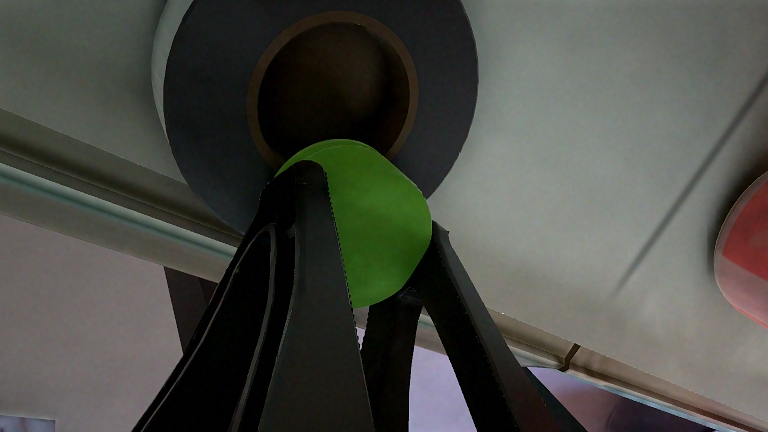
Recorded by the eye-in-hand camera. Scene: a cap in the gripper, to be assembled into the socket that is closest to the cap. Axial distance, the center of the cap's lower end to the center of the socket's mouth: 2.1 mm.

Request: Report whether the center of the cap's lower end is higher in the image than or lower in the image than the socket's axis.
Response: lower
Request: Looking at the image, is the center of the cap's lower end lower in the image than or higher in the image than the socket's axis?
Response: lower
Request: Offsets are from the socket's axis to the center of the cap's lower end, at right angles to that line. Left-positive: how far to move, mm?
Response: -3 mm
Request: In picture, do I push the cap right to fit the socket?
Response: Yes
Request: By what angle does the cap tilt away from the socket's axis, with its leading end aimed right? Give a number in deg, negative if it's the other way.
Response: -0.5
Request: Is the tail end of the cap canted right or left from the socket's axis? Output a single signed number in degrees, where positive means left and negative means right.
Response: -0.5
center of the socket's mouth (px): (337, 105)
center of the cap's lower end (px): (332, 205)
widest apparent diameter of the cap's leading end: 141 px
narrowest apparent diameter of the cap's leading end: 120 px
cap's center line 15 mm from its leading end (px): (358, 236)
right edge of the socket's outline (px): (409, 96)
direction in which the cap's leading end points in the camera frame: [-0.40, -0.41, 0.82]
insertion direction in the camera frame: [-0.40, -0.41, 0.82]
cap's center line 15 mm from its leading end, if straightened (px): (358, 236)
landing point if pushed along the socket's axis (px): (329, 201)
